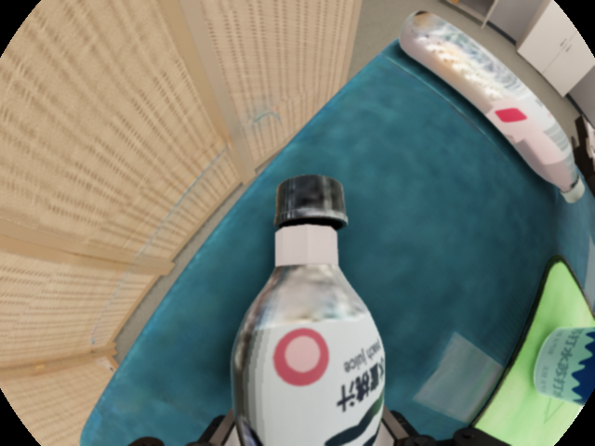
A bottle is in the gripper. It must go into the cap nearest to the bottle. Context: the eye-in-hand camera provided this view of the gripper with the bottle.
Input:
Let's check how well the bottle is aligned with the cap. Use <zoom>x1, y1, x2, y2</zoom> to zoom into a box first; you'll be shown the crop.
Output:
<zoom>130, 120, 430, 420</zoom>
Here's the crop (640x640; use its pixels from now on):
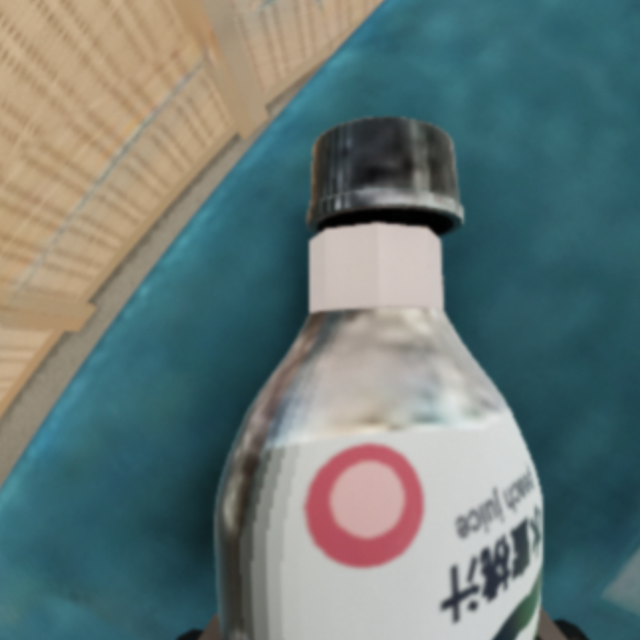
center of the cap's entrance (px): (385, 227)
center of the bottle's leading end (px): (375, 239)
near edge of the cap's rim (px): (385, 207)
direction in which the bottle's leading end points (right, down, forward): [-0.01, -0.96, 0.27]
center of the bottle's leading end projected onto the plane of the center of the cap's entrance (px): (374, 228)
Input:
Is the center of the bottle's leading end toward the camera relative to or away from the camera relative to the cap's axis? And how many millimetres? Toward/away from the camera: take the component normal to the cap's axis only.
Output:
away, 0.8 mm
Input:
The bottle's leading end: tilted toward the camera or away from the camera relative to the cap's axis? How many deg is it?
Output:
0 degrees
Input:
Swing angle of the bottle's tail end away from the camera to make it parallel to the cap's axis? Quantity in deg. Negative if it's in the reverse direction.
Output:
0
